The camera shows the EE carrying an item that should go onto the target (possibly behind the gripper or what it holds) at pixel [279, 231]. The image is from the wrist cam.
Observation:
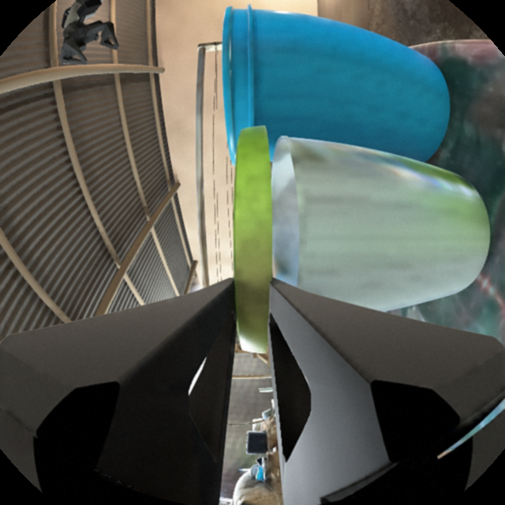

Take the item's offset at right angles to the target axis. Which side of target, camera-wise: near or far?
Near.
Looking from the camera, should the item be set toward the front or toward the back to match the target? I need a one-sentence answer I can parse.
It should be set toward the back.
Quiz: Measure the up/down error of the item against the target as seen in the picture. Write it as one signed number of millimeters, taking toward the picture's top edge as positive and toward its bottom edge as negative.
-5.1 mm
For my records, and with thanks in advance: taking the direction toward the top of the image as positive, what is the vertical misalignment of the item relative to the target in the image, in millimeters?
-5.1 mm
